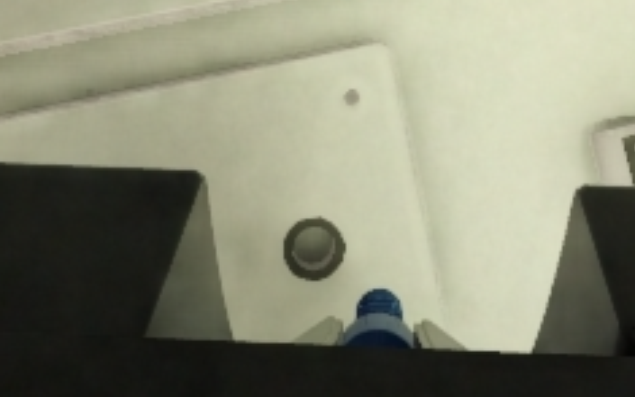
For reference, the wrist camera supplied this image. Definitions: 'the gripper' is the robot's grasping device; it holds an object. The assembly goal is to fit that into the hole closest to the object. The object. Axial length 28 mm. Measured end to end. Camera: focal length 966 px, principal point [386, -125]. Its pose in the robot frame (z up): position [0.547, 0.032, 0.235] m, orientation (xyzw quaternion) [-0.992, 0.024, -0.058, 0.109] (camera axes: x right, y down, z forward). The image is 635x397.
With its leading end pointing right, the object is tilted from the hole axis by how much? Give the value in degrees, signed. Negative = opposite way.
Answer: 7
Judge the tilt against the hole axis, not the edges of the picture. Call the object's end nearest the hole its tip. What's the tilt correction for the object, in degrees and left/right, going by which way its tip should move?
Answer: 7° left
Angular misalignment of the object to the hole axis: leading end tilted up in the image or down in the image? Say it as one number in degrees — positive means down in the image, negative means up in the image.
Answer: -6
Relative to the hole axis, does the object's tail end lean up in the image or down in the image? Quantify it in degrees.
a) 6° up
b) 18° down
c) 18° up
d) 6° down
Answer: d
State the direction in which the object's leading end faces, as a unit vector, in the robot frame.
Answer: [0.12, 0.11, -0.99]
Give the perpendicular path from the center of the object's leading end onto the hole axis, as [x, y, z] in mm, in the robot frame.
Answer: [-10.2, 7.0, 0.0]
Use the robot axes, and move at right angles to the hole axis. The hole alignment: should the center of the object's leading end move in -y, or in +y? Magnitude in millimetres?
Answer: 7 mm +y
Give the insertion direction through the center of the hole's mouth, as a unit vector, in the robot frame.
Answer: [0.00, 0.00, -1.00]
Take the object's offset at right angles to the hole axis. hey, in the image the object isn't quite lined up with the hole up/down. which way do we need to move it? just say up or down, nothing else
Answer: up
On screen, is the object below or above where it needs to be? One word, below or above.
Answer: below
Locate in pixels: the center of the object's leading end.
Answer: [379, 311]
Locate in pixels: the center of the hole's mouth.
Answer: [314, 249]
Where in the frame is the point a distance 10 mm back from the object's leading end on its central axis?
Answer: [378, 331]
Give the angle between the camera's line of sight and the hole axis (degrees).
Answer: 9
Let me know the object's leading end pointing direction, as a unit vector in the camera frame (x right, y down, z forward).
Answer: [0.00, 0.11, 0.99]
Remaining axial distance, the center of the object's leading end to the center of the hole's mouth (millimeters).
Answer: Hard to tell from nearly end-on: probably 11 to 33 mm. A look from the side would help.
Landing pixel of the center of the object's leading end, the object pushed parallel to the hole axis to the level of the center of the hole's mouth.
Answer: [364, 280]
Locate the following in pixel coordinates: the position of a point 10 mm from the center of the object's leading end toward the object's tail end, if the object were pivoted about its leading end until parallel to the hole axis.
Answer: [385, 324]
